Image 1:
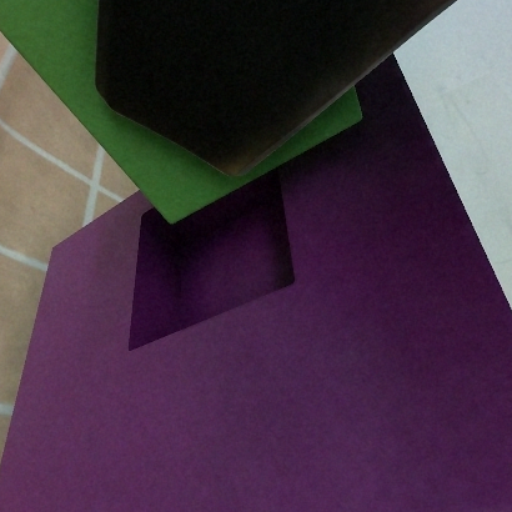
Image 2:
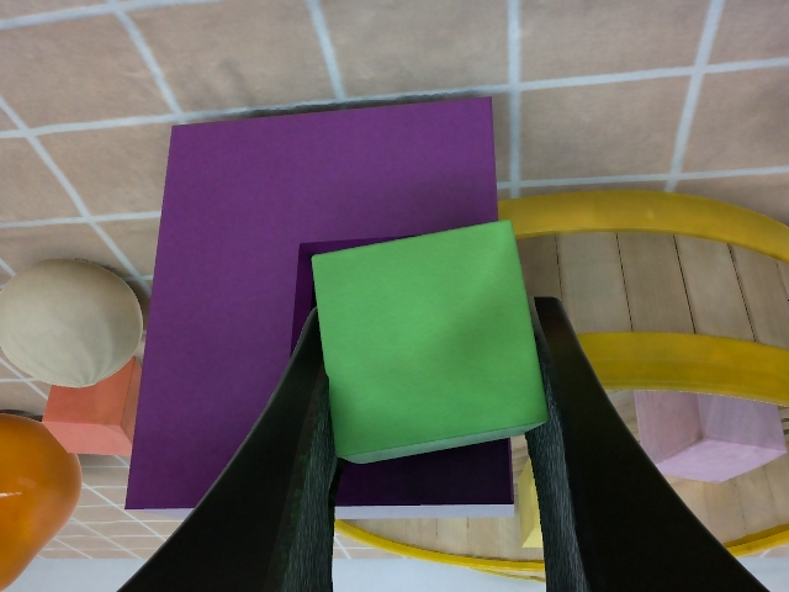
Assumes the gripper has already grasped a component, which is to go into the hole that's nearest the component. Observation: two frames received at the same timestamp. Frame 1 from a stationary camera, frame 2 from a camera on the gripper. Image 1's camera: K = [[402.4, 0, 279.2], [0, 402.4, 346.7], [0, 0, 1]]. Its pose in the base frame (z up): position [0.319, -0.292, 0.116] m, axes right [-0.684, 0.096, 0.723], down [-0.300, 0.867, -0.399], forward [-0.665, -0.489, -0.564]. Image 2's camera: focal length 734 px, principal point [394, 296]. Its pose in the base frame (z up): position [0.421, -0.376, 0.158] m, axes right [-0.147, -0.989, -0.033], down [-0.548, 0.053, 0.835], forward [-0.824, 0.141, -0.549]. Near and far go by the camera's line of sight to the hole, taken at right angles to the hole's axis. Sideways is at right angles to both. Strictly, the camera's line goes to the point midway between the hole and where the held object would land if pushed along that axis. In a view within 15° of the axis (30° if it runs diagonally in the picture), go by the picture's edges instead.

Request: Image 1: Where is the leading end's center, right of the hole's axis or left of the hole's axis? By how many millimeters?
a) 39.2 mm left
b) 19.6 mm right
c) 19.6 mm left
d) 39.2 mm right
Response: b
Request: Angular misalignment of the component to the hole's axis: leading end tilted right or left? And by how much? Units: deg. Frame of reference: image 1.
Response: 8 degrees left
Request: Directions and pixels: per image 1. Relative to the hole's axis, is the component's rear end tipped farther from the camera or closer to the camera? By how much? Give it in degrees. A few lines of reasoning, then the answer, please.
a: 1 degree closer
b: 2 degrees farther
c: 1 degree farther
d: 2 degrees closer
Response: Leading end at [245, 128]
10 mm back along its center line: [215, 71]
If it were straight, that would be at [209, 77]
The difference has a component of 1.0 px farther from the camera
At about 2.62 px/mm, that's 1.0 / 2.62 = 0.4 mm
Its rear end leans asin(0.4 / 10) = 2° that way, so its leading end points closer to the camera
Answer: b
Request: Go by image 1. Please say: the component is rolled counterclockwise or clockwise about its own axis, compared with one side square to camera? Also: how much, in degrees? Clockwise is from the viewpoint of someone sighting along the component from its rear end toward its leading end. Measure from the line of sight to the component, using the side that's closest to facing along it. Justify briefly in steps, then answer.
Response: Across its leading end, its midline runs from [168, 175] to [331, 75]
Square to the camera, that would run from [168, 178] to [328, 73]
So it's rolled about 5° clockwise
Answer: 5 degrees clockwise
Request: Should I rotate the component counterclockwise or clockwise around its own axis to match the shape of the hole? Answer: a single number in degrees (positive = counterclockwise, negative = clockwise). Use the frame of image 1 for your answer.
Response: -9
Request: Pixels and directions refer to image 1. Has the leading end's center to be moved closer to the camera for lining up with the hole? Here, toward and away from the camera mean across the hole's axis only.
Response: Yes
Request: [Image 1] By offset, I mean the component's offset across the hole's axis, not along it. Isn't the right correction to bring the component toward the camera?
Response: Yes
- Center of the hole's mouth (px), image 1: [202, 241]
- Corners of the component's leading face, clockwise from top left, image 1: [165, 132], [306, 42], [364, 120], [171, 230]
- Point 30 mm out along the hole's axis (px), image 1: [53, 108]
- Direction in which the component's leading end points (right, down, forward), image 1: [0.42, 0.49, 0.77]
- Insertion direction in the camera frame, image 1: [0.51, 0.38, 0.77]
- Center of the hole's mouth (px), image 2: [372, 310]
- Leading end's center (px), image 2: [431, 366]
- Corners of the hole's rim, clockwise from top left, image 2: [295, 243], [452, 232], [457, 385], [287, 391]
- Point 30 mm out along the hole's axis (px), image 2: [343, 257]
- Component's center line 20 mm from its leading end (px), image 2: [429, 349]
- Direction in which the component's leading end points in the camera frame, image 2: [0.06, 0.25, 0.97]
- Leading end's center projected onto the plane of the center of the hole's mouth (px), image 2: [434, 374]
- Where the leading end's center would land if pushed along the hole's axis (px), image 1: [264, 154]
